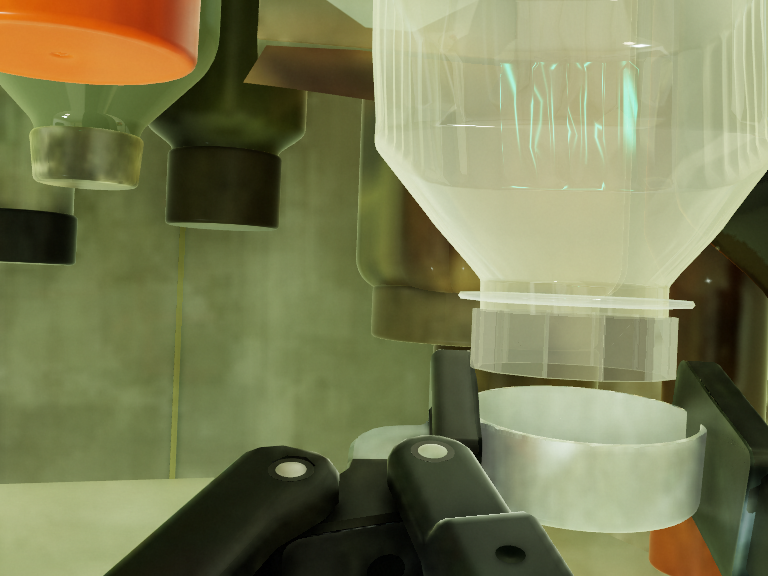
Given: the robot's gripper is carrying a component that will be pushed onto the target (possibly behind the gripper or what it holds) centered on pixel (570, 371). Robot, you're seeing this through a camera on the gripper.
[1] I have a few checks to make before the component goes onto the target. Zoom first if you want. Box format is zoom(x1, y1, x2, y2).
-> zoom(348, 156, 768, 576)
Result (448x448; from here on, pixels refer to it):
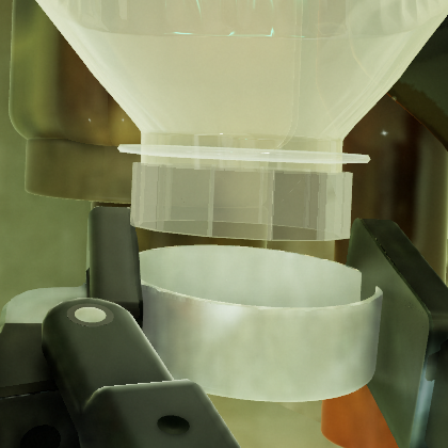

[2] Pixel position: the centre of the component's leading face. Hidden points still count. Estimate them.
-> (249, 272)

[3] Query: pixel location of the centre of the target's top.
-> (236, 229)

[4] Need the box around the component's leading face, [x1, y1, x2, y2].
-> [122, 244, 383, 309]

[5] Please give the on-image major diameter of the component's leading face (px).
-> 262

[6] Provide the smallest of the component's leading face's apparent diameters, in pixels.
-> 60

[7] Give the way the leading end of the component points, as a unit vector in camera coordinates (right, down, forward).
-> [0.04, -0.99, -0.11]

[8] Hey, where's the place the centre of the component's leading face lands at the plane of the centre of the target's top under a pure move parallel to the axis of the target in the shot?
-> (251, 231)

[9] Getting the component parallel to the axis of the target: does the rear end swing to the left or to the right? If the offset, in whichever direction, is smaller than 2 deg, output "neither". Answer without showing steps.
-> neither

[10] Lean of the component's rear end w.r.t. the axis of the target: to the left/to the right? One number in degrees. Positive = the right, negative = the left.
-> -1

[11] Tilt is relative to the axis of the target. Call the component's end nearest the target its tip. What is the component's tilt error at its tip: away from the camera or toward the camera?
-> The tip is off by 7° toward the camera.

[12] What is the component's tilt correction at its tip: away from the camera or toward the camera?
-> The tip needs 7° away from the camera.
